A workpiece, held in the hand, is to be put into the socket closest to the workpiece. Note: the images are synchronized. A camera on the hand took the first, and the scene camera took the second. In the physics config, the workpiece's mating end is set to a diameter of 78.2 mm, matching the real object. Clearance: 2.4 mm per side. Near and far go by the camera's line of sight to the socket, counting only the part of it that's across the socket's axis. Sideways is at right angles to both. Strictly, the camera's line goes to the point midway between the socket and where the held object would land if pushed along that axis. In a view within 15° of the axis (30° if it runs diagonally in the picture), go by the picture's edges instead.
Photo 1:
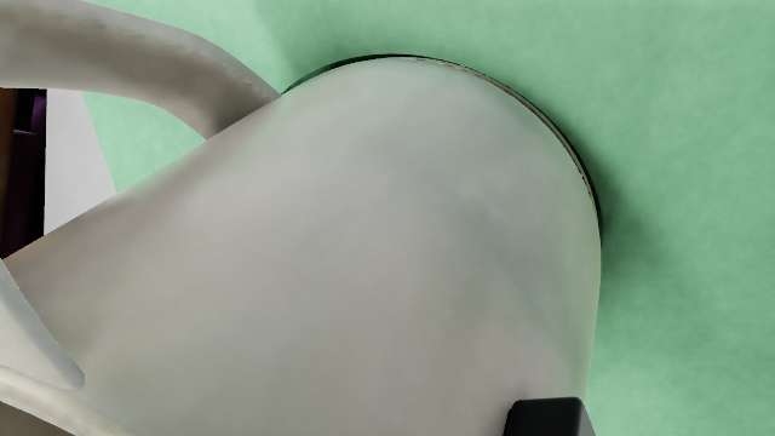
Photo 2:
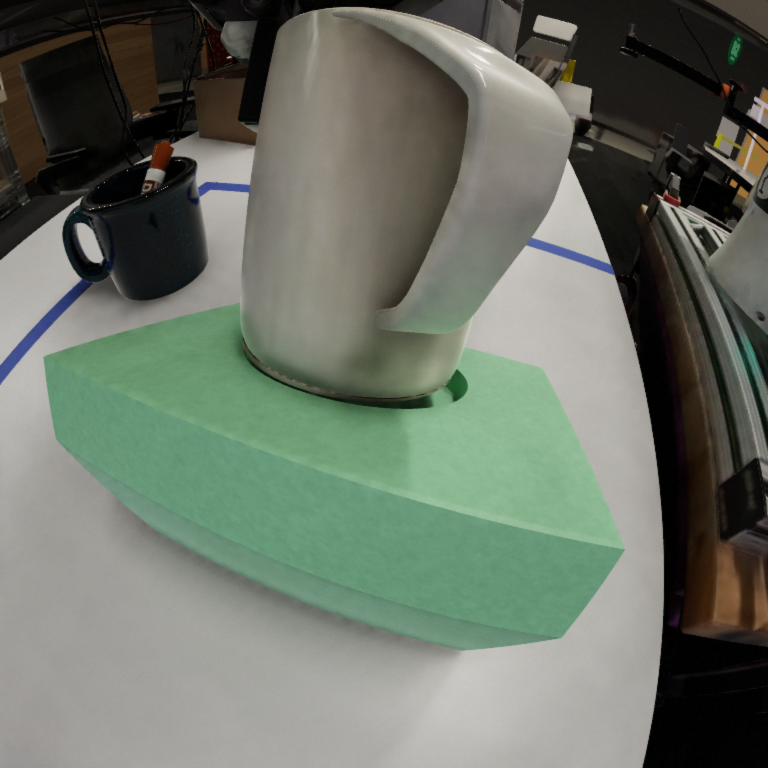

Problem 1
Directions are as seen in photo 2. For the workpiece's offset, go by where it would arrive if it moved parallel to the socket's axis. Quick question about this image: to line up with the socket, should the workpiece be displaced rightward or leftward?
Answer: It should be displaced rightward.
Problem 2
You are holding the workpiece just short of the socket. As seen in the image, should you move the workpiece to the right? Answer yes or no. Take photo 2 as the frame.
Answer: Yes
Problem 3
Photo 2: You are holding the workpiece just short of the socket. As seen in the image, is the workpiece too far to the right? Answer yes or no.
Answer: No
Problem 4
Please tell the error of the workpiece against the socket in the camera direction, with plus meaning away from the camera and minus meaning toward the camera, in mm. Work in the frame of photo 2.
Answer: -3 mm
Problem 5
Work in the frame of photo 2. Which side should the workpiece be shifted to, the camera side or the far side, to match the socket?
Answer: The far side, 3 mm.
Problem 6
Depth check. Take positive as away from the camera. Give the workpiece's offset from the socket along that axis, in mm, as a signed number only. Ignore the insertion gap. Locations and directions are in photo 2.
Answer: -3
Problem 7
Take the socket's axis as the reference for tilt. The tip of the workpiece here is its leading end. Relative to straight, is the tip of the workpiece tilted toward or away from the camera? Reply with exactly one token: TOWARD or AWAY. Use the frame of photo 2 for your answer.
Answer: AWAY
